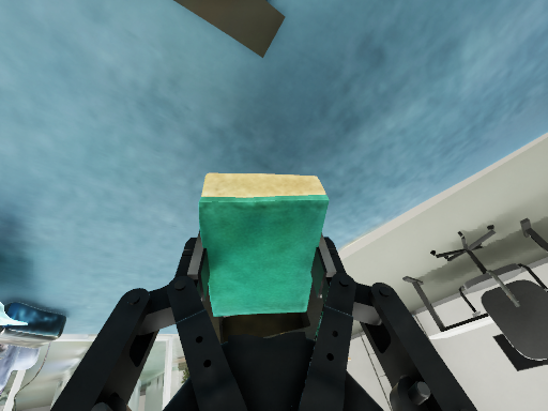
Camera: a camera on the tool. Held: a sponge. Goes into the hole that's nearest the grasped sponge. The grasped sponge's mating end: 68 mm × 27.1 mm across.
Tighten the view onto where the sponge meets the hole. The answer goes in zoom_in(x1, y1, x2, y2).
zoom_in(160, 120, 390, 350)
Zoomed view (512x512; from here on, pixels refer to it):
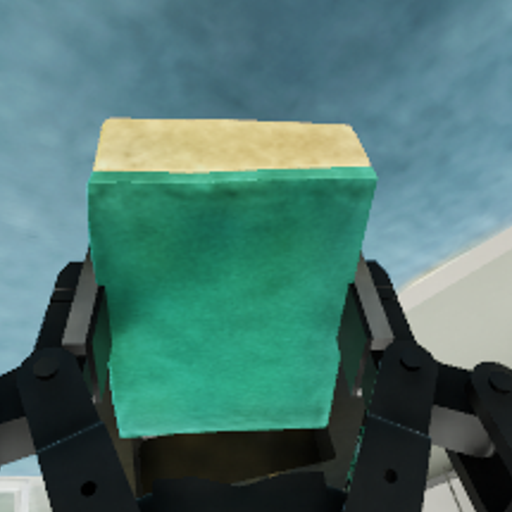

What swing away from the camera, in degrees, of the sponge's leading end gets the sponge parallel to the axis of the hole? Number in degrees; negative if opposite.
14.6

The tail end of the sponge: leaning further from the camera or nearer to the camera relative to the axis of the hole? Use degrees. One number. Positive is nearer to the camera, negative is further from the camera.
-14.6

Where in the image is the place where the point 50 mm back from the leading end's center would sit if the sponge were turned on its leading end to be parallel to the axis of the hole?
(223, 334)

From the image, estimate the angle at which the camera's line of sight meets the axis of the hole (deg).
15.7 degrees

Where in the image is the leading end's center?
(222, 399)

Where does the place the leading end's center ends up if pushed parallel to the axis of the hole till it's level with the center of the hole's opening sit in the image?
(222, 413)

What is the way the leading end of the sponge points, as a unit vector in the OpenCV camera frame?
[-0.05, 0.82, 0.57]

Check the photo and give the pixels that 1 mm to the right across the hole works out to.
2.8

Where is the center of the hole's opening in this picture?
(232, 438)

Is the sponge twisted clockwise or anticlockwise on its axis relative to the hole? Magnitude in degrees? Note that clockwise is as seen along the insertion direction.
Clockwise, 8.6 degrees

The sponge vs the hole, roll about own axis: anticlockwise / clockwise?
Clockwise

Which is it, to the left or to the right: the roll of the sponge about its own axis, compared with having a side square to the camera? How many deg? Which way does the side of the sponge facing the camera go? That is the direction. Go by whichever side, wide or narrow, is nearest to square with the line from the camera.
Right, 3.6 degrees

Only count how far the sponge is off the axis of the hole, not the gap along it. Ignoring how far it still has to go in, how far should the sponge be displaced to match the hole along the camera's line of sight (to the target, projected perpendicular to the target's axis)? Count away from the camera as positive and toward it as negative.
-8.6 mm

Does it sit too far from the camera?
Yes.

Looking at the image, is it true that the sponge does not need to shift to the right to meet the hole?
No

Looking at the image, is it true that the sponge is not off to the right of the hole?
Yes
